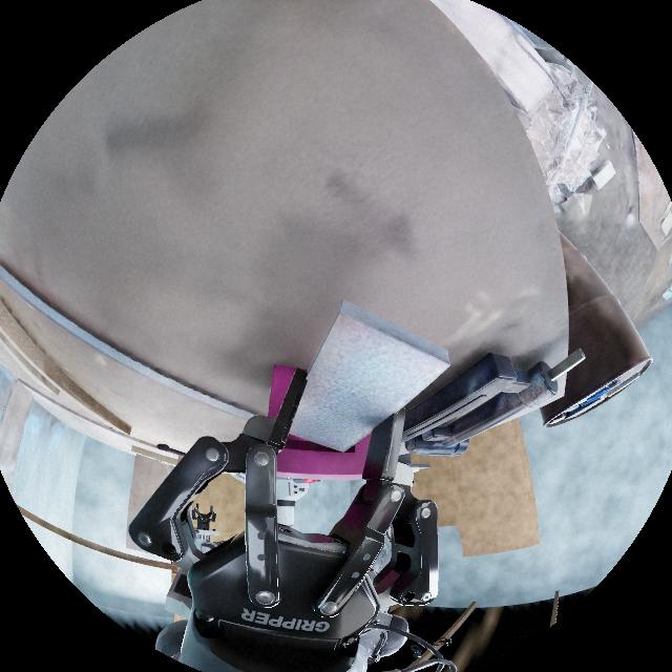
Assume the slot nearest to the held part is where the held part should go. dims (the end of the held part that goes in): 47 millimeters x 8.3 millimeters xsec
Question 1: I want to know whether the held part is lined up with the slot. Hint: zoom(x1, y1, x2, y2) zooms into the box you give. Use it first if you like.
zoom(240, 280, 460, 500)
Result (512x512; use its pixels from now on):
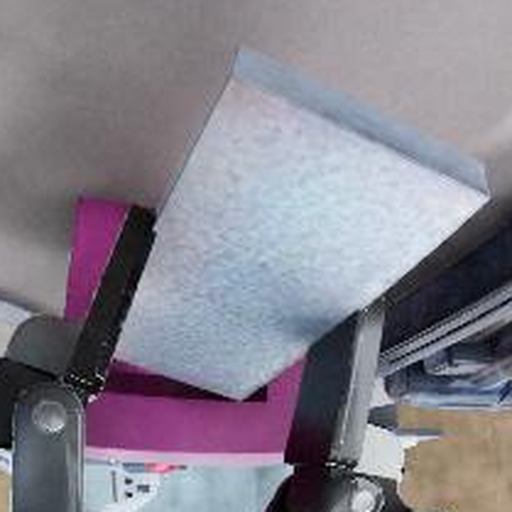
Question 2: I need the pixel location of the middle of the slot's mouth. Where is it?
[185, 377]
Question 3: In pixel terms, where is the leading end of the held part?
[170, 365]
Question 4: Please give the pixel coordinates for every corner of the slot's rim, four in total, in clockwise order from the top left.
[101, 347], [266, 360], [267, 402], [98, 391]
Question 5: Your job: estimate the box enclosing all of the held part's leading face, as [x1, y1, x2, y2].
[91, 325, 245, 401]
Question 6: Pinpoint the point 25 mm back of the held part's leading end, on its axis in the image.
[199, 334]
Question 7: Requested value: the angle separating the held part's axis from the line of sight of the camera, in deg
26
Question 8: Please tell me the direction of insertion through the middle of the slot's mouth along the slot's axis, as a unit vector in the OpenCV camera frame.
[-0.28, 0.58, 0.76]
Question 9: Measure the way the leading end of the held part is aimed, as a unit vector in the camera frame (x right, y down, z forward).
[-0.36, 0.64, 0.67]
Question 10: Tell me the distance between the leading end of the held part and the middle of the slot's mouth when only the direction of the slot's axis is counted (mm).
7
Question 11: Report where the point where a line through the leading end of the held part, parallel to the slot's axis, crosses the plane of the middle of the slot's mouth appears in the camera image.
[166, 370]
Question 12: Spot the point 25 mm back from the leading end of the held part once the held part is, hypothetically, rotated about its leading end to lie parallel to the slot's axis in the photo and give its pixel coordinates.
[191, 343]
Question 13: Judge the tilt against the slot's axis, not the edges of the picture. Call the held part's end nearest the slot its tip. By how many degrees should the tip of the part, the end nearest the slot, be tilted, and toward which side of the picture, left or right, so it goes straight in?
5° to the right
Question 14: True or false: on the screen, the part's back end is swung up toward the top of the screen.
True
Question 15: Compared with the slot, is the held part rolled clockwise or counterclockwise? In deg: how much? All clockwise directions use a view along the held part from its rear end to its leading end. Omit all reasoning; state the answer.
14° clockwise
